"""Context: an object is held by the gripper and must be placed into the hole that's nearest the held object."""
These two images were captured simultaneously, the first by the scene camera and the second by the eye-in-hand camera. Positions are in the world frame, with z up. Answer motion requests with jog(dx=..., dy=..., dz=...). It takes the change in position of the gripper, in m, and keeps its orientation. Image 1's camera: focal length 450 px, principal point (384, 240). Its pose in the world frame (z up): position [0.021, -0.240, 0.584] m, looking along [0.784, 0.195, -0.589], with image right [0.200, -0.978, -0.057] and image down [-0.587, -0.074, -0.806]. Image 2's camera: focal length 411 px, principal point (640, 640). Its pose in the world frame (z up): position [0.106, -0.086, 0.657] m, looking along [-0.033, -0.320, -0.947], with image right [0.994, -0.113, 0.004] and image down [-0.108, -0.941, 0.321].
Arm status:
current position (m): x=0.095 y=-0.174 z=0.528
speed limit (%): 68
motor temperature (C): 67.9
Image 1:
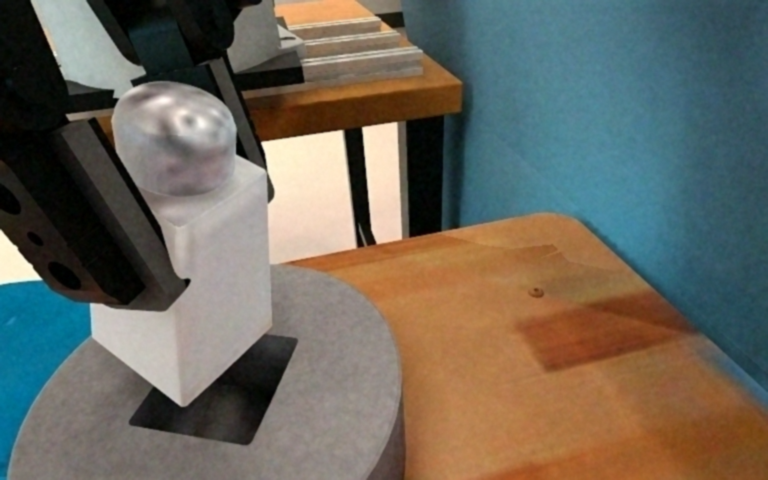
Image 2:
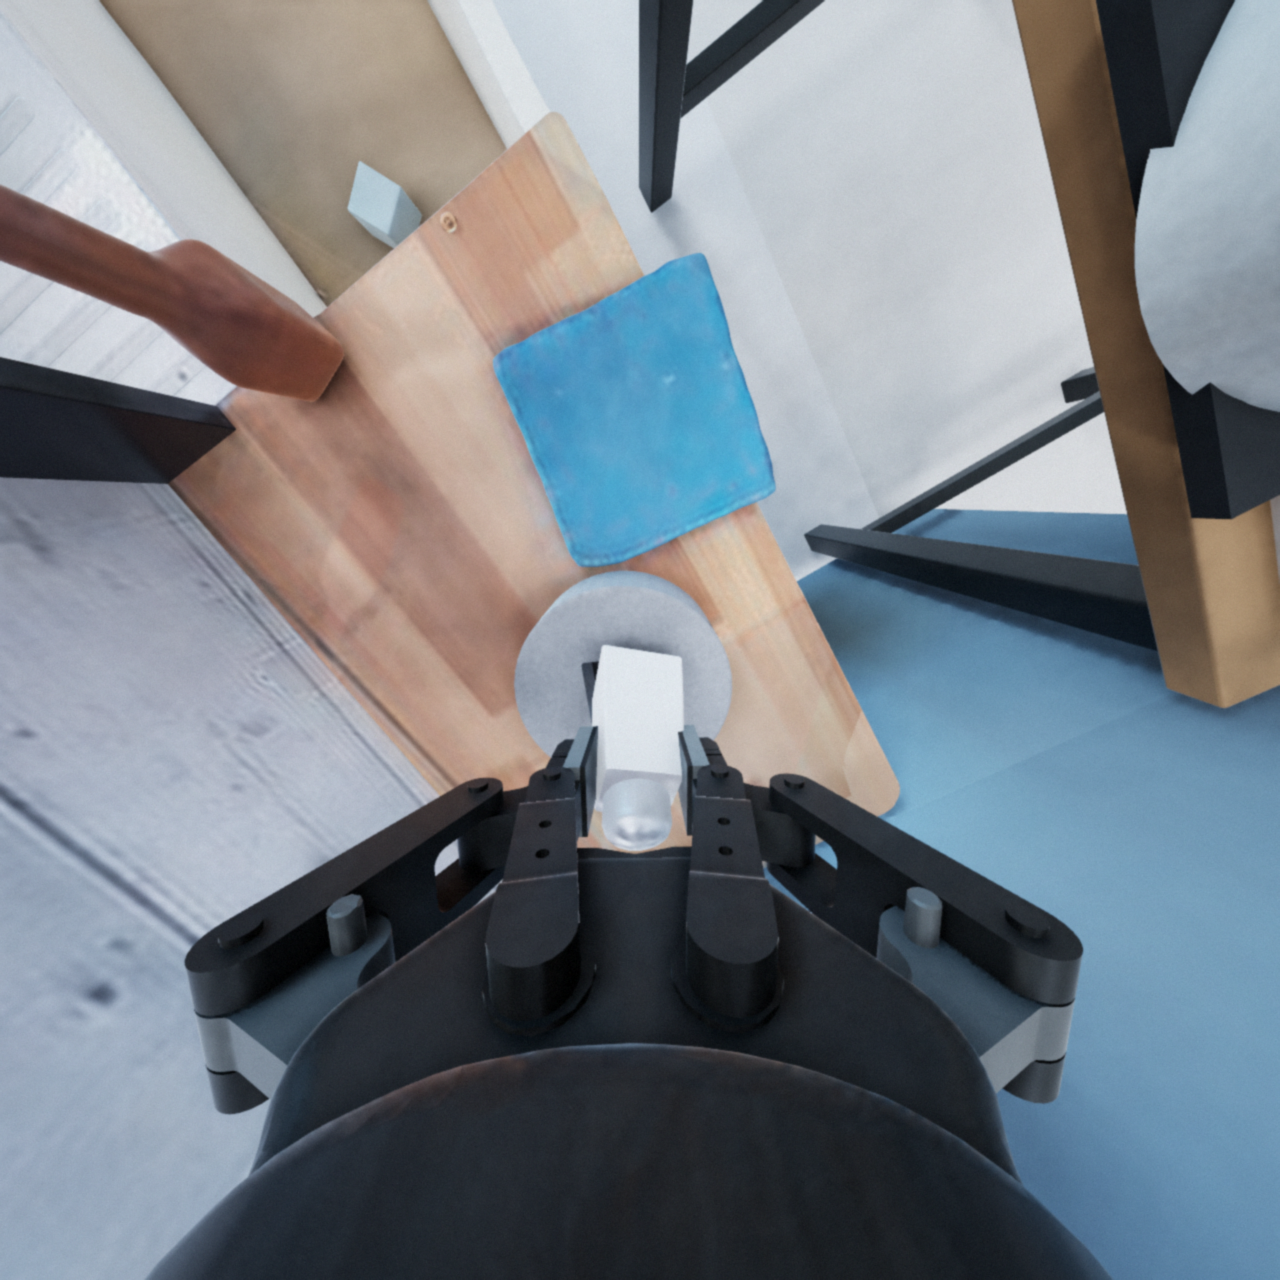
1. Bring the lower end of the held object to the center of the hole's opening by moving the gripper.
jog(dx=-0.007, dy=-0.011, dz=-0.010)
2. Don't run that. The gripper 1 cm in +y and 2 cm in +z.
jog(dx=0.000, dy=0.010, dz=0.020)
